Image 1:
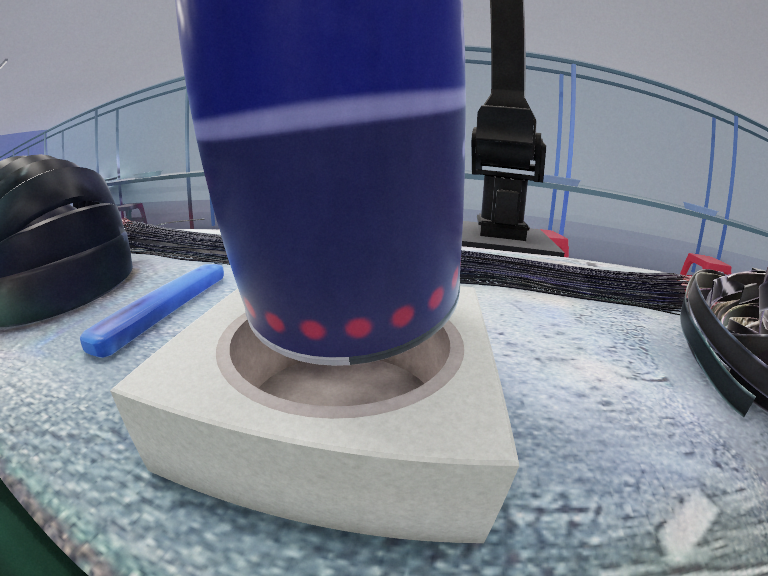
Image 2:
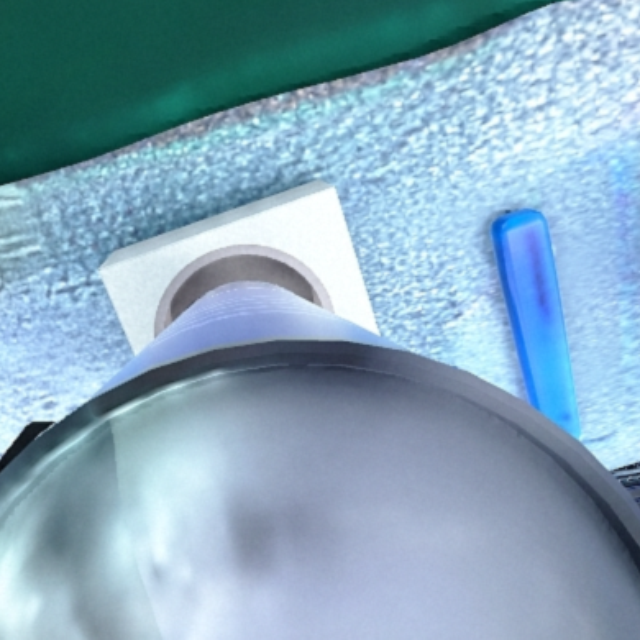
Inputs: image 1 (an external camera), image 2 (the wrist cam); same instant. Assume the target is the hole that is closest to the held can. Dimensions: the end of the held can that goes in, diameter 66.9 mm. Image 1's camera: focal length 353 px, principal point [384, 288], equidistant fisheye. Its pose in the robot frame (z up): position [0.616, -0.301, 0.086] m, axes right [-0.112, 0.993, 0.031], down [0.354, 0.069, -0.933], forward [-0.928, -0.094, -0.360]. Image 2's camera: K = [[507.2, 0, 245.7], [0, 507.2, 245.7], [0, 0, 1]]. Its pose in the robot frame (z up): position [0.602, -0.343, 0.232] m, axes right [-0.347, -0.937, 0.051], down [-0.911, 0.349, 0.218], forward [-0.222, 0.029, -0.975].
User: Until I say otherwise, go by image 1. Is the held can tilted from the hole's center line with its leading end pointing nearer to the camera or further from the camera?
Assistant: Further
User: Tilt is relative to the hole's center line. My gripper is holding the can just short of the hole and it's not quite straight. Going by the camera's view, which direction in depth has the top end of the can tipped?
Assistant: Toward the camera
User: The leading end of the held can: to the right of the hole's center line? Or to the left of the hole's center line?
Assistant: Right
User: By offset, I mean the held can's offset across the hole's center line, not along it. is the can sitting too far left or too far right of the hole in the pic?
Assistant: too far right
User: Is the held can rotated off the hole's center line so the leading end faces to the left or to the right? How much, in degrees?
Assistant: 7° right
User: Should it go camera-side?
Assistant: Yes.
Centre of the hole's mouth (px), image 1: [339, 334]
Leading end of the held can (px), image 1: [351, 287]
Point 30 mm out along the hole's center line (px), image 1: [337, 239]
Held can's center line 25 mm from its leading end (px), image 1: [341, 213]
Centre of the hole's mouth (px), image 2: [245, 333]
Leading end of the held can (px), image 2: [249, 365]
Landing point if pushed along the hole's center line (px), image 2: [247, 351]
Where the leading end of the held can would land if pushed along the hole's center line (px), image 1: [351, 323]
